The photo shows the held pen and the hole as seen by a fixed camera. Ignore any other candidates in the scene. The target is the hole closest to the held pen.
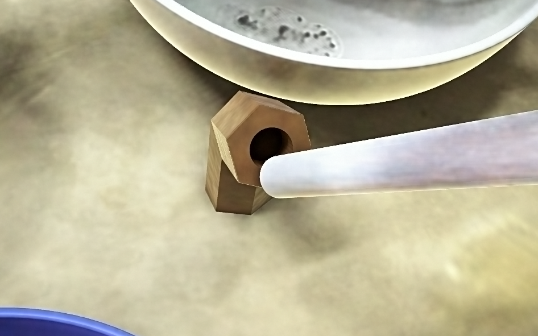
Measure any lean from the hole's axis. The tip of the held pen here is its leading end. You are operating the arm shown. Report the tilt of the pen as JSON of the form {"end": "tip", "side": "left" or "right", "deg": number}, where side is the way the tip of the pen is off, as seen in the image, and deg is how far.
{"end": "tip", "side": "left", "deg": 13.2}
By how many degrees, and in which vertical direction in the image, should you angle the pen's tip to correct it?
14.4° up
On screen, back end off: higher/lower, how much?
Higher, 14.4°
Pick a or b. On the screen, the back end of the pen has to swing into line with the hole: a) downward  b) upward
a
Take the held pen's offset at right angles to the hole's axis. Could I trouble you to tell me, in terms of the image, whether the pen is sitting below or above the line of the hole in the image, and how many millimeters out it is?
Below, 3.9 mm
